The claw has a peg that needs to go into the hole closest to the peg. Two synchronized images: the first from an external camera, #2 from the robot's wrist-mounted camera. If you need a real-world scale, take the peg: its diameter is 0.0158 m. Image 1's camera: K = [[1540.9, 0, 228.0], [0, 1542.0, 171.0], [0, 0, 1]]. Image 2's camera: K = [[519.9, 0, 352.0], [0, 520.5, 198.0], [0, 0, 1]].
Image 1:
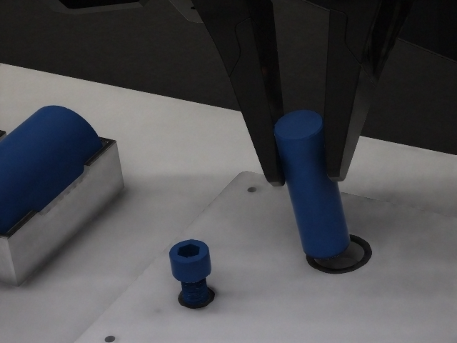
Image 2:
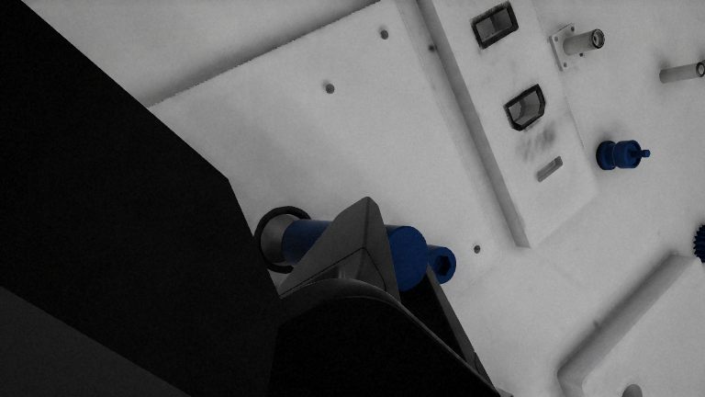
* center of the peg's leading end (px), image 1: (326, 244)
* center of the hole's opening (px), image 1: (338, 253)
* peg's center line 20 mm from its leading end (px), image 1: (315, 197)
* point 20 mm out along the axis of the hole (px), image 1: (334, 202)
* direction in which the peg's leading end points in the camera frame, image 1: [0.21, 0.77, 0.60]
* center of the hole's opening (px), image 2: (285, 240)
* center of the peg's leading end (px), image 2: (302, 243)
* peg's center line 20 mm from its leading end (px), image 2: (337, 248)
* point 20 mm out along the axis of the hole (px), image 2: (310, 246)
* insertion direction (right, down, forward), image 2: [-0.48, -0.03, 0.88]
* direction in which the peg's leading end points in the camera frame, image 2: [-0.59, 0.00, 0.81]
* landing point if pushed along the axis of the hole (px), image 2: (296, 242)
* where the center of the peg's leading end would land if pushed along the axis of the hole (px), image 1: (327, 256)

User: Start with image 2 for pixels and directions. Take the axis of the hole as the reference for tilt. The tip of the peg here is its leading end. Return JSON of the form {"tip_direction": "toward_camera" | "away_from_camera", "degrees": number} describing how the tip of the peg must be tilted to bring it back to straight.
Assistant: {"tip_direction": "away_from_camera", "degrees": 7}

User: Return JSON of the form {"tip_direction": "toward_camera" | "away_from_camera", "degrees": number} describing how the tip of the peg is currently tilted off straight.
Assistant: {"tip_direction": "toward_camera", "degrees": 7}

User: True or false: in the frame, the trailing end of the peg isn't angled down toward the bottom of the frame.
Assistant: True

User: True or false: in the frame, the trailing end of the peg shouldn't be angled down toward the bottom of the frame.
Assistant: False

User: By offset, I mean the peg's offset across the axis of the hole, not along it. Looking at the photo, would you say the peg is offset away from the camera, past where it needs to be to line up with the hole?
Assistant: Yes

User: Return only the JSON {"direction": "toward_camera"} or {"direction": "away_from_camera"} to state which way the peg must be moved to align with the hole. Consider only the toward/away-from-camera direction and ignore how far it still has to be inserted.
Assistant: {"direction": "toward_camera"}

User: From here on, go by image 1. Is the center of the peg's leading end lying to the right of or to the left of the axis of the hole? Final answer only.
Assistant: left

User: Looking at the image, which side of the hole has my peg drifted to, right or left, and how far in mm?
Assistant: Left, 3.7 mm

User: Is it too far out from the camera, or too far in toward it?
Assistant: Too far in toward the camera, 1.1 mm.
